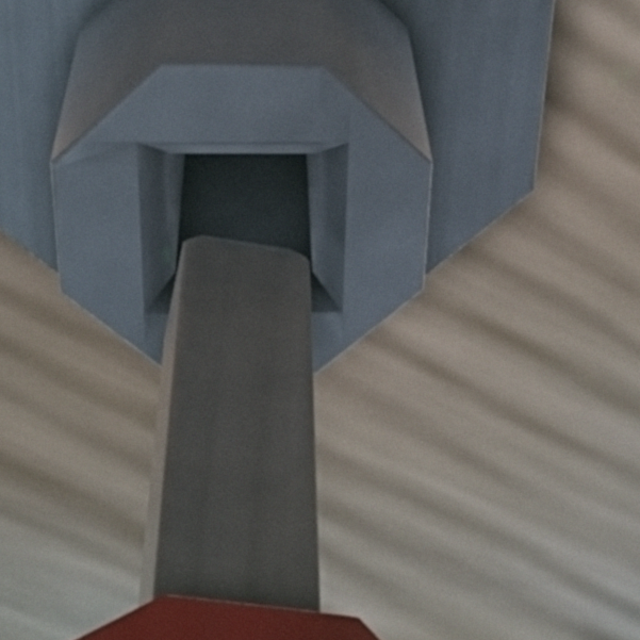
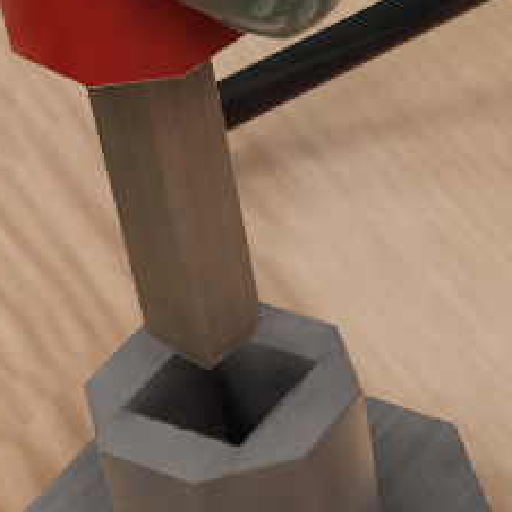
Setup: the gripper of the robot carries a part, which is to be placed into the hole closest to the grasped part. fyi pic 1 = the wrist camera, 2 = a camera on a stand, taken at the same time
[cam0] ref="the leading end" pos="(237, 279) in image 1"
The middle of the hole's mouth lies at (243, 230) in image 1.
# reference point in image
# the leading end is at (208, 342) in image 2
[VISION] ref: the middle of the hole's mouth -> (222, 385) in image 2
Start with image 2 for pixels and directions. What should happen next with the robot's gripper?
Twist the part 11° anticlockwise, as seen from its rear end. Then slide it straight in.
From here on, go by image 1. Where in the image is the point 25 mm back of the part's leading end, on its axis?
(226, 584)
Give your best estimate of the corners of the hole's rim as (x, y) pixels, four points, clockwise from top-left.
(146, 149), (339, 149), (334, 305), (152, 306)
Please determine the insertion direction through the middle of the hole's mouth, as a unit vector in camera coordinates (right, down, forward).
[-0.08, -0.51, 0.86]
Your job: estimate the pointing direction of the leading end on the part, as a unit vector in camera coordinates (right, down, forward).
[-0.07, -0.52, 0.85]
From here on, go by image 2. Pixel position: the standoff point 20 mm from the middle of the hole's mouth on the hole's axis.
(187, 211)
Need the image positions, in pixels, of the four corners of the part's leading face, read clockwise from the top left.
(152, 349), (208, 306), (265, 335), (209, 378)
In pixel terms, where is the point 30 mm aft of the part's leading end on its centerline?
(147, 64)
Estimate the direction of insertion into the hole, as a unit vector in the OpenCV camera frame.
[0.01, 0.73, 0.69]
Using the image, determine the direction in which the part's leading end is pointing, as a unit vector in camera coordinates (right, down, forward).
[0.03, 0.72, 0.69]
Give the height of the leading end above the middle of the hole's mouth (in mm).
5 mm
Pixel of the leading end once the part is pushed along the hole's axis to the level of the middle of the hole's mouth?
(217, 385)
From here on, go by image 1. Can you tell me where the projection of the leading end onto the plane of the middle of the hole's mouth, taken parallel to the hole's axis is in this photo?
(238, 232)
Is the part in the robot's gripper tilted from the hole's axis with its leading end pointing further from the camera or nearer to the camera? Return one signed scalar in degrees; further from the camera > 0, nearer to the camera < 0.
-1
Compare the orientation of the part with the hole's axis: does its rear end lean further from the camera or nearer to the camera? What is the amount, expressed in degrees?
Further, 1°
